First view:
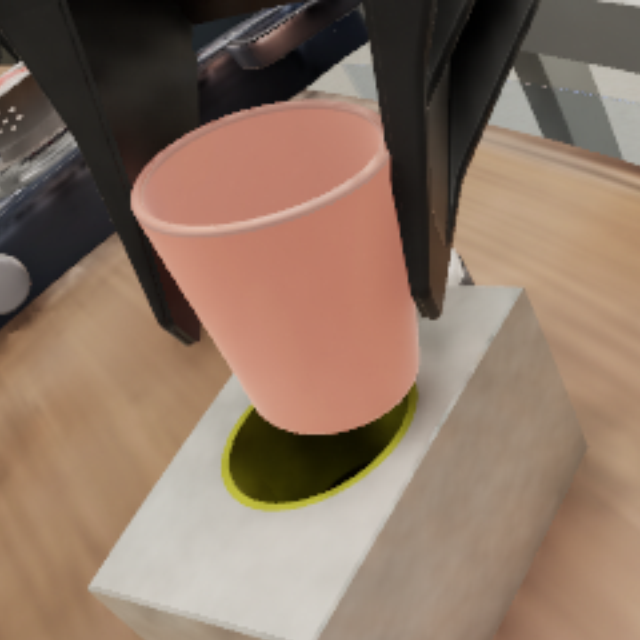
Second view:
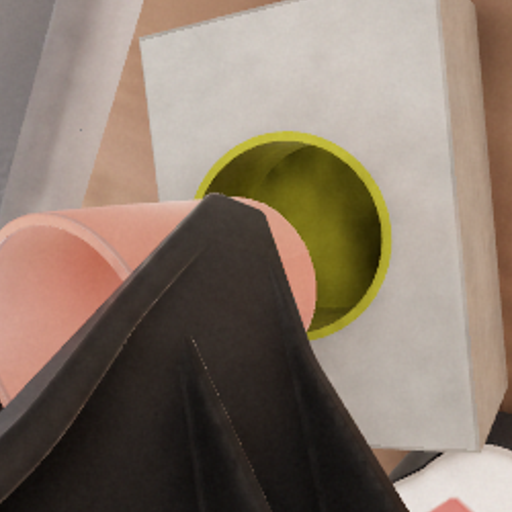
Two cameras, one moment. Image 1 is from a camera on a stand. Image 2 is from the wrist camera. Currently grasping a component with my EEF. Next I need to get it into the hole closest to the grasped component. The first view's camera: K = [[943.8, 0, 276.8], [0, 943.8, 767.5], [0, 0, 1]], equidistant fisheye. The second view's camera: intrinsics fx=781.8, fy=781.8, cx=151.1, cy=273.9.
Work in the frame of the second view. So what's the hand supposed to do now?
Swing the component's rear end 13° toward the camera, pivoting on its leading end. Move the component 5.2 mm up in the image and 6.7 mm toward the camera. Then push it straight in.
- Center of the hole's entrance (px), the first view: (315,425)
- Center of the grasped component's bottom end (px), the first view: (336,380)
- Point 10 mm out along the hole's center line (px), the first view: (291,391)
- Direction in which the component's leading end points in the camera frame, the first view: [0.27, 0.41, 0.87]
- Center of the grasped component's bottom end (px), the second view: (249,277)
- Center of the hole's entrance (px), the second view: (282,239)
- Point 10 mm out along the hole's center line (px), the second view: (264,244)
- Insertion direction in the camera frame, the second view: [0.50, -0.14, 0.86]
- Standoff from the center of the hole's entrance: 6.7 mm
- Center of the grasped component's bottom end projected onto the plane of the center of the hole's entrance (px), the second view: (261,272)
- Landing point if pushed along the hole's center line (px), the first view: (351,403)
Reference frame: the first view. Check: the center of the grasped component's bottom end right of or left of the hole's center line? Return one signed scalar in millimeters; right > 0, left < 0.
8.5
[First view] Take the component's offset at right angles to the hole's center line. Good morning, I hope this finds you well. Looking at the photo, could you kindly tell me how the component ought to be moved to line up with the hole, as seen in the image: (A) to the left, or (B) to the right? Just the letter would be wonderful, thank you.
A
